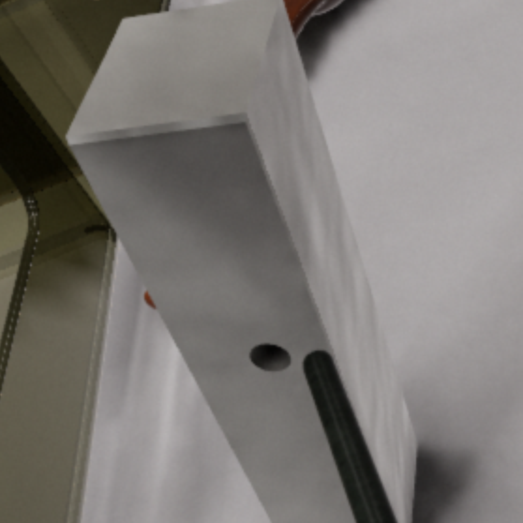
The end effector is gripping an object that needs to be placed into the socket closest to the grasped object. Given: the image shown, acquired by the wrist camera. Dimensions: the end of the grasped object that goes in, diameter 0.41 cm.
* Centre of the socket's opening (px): (270, 357)
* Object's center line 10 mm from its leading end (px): (337, 416)
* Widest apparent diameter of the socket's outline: 42 px
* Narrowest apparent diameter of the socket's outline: 27 px
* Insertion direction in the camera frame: [0.08, -0.75, 0.66]
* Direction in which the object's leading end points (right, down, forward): [-0.30, -0.67, 0.68]
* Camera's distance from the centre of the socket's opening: 12.7 cm
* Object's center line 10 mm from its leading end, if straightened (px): (304, 422)
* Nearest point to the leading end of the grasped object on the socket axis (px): (265, 382)
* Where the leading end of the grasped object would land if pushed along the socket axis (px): (320, 332)
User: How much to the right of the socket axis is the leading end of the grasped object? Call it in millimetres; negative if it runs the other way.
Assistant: 5.5
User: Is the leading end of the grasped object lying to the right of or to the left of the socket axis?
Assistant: Right
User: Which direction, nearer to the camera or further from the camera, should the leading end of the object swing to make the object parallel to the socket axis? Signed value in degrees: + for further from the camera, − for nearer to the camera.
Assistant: -8
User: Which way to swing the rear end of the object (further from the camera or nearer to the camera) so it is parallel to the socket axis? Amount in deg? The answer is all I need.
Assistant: 8° further
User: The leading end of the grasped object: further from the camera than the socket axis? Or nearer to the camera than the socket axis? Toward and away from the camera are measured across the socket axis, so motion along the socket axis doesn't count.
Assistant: Nearer
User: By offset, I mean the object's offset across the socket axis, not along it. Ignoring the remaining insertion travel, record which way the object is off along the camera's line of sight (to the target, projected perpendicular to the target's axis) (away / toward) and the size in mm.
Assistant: Toward, 6.5 mm
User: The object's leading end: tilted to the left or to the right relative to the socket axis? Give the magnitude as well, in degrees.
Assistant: 21° left
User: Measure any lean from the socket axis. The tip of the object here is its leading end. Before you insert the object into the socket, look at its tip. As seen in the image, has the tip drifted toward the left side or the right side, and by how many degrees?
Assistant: The left side, 21 degrees
